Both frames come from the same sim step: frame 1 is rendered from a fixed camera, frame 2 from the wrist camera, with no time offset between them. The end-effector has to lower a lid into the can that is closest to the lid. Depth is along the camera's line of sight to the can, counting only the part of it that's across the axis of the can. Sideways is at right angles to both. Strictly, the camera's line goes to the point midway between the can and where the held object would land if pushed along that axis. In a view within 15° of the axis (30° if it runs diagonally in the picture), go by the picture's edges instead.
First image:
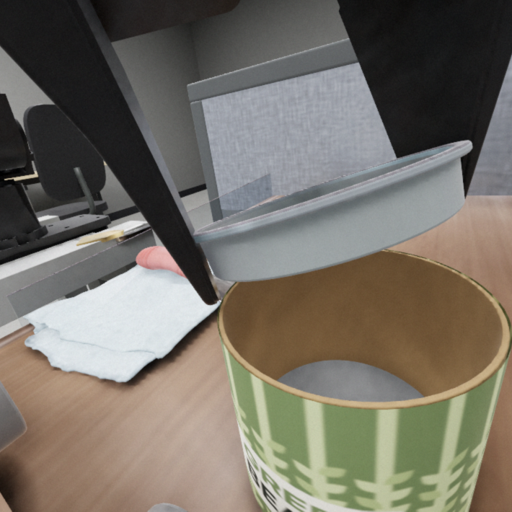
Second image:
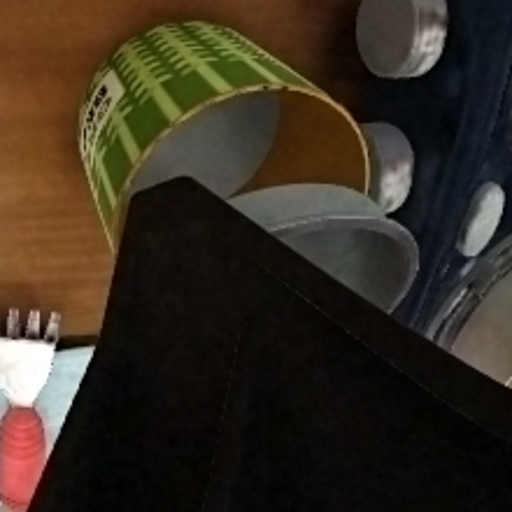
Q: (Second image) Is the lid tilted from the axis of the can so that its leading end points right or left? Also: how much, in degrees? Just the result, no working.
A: Right, 11.4 degrees
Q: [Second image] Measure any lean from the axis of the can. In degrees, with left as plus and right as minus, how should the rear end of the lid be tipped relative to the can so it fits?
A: -11.4°
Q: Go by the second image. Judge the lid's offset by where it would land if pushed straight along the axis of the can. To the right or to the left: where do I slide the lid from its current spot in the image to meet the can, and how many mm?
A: To the right, 7.7 mm
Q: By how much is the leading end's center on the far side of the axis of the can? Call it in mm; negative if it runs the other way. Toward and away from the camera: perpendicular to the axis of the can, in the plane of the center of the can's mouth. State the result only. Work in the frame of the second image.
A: 2.3
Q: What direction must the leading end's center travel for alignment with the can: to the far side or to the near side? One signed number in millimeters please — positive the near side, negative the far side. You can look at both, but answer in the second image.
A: 2.3
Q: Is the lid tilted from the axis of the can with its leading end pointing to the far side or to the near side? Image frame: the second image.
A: Near side
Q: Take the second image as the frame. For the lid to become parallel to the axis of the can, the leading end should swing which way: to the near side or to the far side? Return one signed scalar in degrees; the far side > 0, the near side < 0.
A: 11.4
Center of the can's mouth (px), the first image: [344, 296]
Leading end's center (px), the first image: [324, 232]
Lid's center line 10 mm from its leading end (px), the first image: [313, 194]
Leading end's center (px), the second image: [254, 281]
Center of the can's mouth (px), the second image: [252, 216]
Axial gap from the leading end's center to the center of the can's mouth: 14.4 mm
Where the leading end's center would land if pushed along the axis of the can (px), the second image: [228, 242]
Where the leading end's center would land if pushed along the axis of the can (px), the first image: [327, 282]
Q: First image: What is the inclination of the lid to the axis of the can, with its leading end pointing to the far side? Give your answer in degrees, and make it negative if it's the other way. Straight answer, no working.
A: -8.1
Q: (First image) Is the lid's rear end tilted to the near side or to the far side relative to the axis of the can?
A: Far side
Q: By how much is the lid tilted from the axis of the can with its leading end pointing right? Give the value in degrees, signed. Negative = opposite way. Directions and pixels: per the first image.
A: 13.9
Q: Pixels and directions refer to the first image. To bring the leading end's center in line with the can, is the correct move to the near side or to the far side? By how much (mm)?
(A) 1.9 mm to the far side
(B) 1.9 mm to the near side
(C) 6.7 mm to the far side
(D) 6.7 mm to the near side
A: D
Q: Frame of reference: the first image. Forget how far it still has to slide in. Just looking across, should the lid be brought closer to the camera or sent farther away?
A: closer
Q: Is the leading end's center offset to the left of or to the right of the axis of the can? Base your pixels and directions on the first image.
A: Left
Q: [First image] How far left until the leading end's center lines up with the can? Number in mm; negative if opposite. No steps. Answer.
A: -4.3
